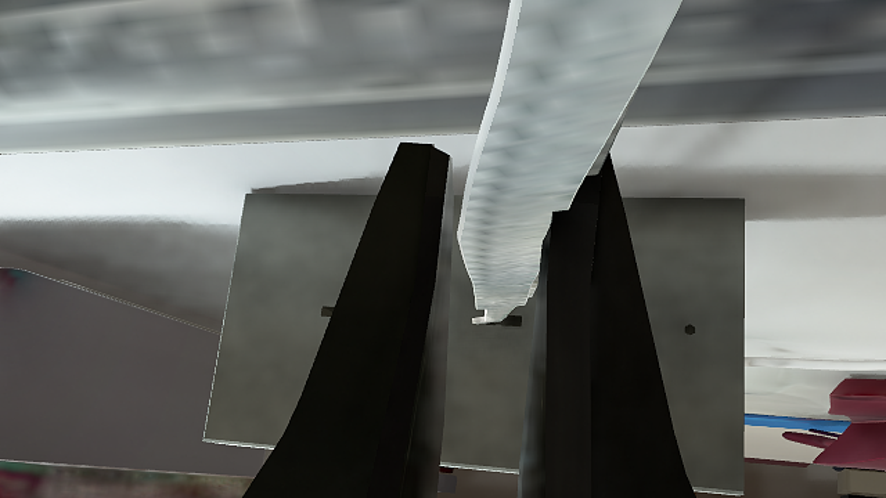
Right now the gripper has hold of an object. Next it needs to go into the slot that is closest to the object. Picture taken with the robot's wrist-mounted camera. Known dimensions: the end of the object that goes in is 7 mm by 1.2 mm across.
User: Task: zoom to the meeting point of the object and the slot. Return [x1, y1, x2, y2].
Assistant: [390, 210, 530, 350]
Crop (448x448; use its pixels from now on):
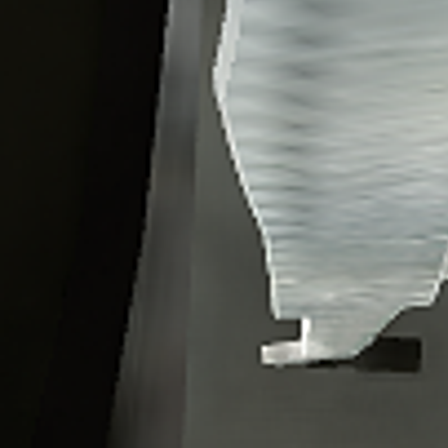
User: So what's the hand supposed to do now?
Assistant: Swing the object's tail end 12 deg left and 7 deg up in the image, pivoting on its leading end. Turn it 11 deg clockwise, as seen from its tail end. Move the object 2 mm right and 1 mm up in the image. Then guide it straight in.
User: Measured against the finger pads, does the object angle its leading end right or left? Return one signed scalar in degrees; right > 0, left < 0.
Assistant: -1
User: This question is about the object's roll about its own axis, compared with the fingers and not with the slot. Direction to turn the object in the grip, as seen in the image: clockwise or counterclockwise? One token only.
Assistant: clockwise
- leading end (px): (310, 353)
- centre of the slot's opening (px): (362, 353)
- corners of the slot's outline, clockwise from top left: (306, 333), (422, 338), (419, 373), (303, 367)
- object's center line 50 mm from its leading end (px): (328, 258)
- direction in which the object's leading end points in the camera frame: [0.04, 0.18, 0.98]
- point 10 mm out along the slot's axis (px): (336, 323)
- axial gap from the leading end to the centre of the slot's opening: 6 mm
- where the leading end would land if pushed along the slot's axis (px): (328, 371)
